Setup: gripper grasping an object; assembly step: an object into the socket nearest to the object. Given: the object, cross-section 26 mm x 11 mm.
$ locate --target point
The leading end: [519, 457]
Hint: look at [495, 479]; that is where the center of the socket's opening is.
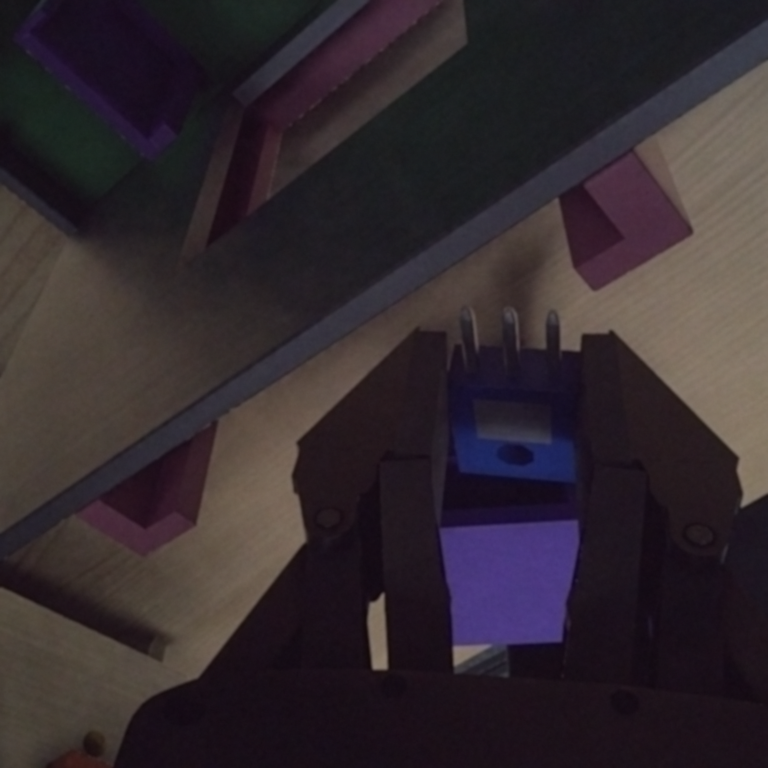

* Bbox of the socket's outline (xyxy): [425, 449, 569, 511]
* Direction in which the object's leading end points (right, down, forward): [0.15, 0.62, 0.77]

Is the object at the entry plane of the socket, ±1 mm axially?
Yes
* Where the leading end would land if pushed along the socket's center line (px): [519, 460]
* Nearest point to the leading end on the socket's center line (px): [494, 476]

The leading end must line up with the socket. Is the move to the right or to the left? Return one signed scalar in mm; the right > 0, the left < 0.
-5.8

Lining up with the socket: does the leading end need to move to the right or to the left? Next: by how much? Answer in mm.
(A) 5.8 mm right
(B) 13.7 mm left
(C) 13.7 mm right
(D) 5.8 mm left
D

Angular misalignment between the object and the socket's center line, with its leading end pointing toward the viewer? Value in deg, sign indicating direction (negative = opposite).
-8

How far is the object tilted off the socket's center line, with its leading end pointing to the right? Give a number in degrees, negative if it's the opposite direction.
1

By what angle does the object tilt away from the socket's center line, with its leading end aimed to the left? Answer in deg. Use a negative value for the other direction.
-1

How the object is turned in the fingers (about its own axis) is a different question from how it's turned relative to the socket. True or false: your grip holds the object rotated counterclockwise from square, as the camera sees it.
False

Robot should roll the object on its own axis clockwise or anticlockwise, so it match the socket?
anticlockwise

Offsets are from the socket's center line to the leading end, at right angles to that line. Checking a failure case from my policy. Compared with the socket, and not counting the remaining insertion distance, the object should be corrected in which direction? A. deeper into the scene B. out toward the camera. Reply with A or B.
B

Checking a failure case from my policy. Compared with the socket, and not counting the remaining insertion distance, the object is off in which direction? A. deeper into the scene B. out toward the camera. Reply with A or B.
A

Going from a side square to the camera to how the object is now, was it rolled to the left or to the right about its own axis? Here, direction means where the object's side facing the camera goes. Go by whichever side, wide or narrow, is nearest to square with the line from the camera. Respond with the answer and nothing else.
Left
